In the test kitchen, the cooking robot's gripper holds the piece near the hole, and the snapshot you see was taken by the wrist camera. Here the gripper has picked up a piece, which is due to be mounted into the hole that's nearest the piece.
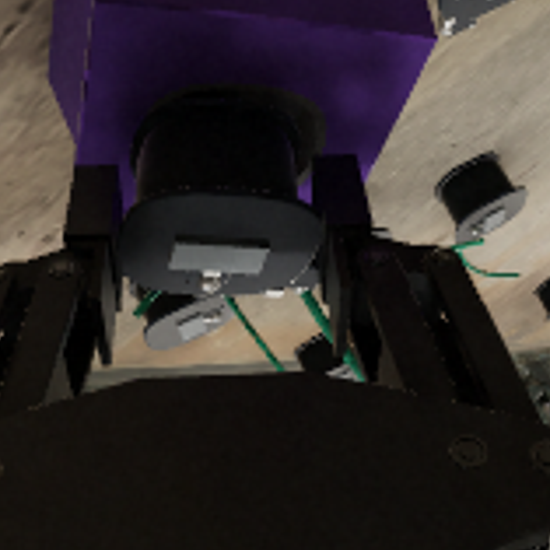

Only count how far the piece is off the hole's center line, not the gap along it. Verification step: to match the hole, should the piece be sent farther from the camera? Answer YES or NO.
YES
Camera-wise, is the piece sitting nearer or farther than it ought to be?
nearer
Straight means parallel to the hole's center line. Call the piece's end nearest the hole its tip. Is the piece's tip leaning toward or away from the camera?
It's leaning toward the camera.
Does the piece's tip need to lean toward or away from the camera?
It needs to lean away from the camera.
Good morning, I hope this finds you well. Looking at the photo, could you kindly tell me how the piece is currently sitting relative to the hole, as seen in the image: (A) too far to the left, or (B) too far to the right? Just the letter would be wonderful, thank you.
A
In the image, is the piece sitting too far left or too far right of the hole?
Left
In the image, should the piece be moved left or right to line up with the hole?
Right
